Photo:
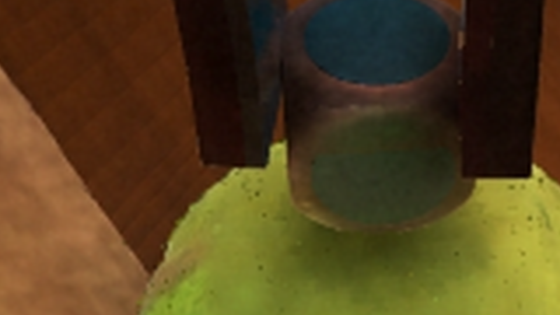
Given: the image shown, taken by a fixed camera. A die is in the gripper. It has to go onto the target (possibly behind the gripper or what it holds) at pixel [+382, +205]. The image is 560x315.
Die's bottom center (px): (377, 174)
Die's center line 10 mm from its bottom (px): (374, 112)
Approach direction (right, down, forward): [-0.03, 0.63, 0.78]
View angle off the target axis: 41.0°
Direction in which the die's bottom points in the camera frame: [-0.01, 0.63, 0.78]
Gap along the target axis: 5.2 mm
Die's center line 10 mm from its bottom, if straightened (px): (375, 112)
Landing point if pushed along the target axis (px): (377, 205)

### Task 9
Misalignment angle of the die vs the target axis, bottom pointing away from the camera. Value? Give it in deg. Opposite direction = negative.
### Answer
0.0

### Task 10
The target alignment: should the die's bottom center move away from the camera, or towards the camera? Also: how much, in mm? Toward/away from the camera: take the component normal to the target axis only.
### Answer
0.0 mm
